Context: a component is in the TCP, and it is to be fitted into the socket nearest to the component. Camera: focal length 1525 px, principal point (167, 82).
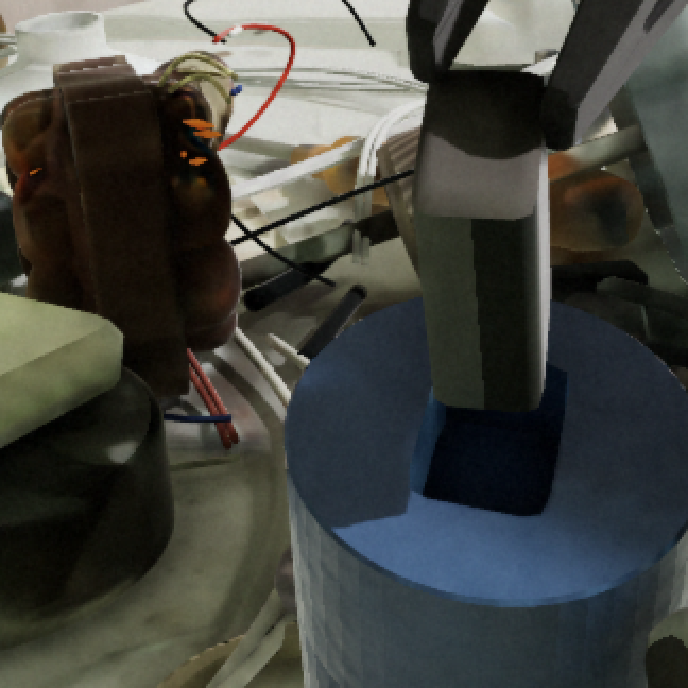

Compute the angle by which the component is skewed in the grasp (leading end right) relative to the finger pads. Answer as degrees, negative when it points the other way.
11
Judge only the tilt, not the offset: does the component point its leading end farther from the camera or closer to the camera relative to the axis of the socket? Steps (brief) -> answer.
If it were straight, the component would be seen about 46° from end-on
It's seen about 37° from end-on
Its tail end leans 46 - 37 = 9° closer to the camera, so its leading end points farther from the camera
Answer: farther
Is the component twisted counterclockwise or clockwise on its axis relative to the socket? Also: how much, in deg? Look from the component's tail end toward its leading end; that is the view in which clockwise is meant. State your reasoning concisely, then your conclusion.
Across its leading end, its midline runs from (439, 336) to (547, 344)
Matched to the socket, that would run from (440, 332) to (547, 348)
So it's rolled about 5° counterclockwise
Answer: 5 degrees counterclockwise
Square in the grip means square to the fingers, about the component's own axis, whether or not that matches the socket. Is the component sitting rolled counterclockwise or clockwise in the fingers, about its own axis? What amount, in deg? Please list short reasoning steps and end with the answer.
Across its leading end, its midline runs from (439, 336) to (547, 344)
Square in the fingers, that would run from (443, 324) to (544, 356)
So it's rolled about 16° counterclockwise
Answer: 16 degrees counterclockwise
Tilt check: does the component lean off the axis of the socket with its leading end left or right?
right
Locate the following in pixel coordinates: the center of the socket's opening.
(490, 428)
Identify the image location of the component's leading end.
(493, 340)
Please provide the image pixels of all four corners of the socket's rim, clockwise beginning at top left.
(443, 346), (573, 368), (545, 521), (402, 493)
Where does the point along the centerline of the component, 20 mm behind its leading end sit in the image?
(486, 233)
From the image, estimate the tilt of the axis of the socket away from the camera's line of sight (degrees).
43
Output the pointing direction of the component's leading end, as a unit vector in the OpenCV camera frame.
[0.18, 0.72, 0.67]
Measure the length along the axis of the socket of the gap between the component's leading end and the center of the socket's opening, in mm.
15.9
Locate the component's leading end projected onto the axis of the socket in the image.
(493, 338)
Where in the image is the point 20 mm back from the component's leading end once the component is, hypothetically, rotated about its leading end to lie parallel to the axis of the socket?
(497, 214)
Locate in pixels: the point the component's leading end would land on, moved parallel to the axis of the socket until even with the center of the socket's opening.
(490, 430)
